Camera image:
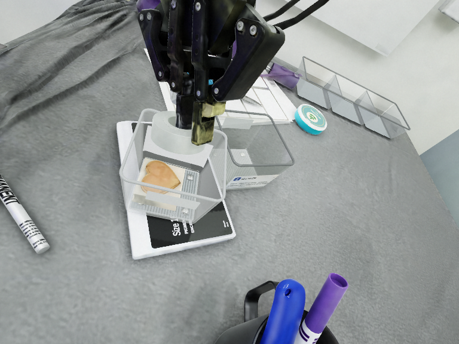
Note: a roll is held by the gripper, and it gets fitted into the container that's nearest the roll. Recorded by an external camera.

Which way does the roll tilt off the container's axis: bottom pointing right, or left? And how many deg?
Right, 7°

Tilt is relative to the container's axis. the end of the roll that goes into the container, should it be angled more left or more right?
left

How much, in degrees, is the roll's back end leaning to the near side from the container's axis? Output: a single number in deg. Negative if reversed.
-17

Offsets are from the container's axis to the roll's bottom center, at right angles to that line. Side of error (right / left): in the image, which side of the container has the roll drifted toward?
Left
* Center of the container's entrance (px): (182, 151)
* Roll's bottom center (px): (178, 140)
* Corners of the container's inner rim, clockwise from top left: (145, 107), (226, 133), (223, 200), (119, 176)
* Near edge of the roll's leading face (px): (172, 152)
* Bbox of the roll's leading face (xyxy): [150, 127, 205, 154]
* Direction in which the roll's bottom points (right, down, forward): [-0.28, 0.80, 0.52]
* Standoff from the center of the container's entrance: 11.8 mm
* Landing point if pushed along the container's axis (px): (176, 147)
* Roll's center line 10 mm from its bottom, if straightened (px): (181, 133)
